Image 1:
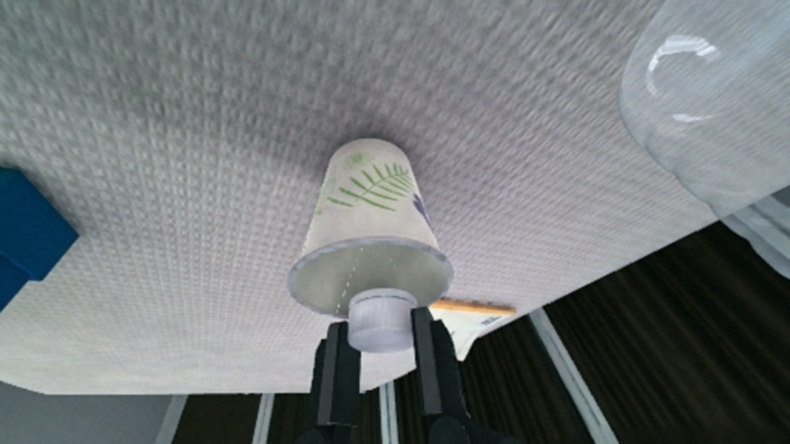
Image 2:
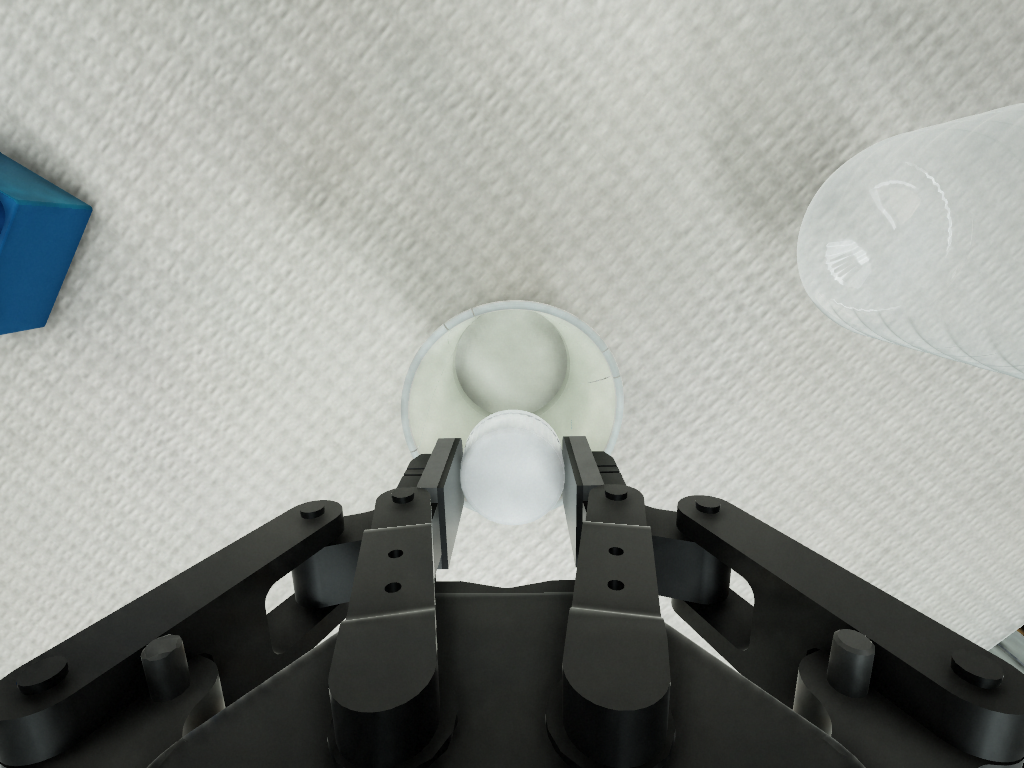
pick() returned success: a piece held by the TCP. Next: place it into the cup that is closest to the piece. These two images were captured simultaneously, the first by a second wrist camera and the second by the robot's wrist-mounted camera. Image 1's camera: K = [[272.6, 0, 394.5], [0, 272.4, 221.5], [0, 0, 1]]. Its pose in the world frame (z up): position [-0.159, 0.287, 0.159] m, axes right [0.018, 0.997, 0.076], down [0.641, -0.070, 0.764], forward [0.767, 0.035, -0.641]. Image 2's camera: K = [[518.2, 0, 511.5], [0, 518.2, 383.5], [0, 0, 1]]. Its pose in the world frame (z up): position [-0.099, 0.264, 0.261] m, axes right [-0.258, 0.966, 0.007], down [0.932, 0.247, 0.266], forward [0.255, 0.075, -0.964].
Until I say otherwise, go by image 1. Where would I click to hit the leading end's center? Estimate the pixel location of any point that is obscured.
x=383, y=304
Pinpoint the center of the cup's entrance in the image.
x=375, y=290
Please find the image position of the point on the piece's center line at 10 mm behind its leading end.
x=383, y=324
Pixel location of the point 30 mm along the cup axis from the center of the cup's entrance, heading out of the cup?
x=377, y=364
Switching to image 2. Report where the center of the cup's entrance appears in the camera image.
x=514, y=416
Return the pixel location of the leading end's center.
x=513, y=456
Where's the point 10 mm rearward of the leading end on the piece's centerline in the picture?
x=512, y=468
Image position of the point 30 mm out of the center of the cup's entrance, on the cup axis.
x=516, y=453
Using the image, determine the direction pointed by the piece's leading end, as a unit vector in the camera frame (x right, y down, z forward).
[0.02, -0.23, 0.97]
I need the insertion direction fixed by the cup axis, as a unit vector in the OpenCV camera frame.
[-0.01, -0.27, 0.96]
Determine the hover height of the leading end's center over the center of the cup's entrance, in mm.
1.1
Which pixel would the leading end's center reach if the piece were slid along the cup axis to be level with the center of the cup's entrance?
x=513, y=455
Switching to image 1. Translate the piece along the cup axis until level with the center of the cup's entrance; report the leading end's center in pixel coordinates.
x=383, y=301
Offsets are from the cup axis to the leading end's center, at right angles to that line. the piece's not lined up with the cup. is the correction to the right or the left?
to the left
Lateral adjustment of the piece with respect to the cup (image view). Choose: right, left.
Left
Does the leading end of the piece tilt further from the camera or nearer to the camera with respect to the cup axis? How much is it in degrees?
2 degrees further
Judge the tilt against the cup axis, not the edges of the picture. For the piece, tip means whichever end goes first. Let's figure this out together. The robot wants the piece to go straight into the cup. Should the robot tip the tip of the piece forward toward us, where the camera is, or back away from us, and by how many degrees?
Forward toward us, 2 degrees.
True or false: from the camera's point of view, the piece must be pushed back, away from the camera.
False
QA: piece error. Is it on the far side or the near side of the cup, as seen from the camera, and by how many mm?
Far side, 13.0 mm
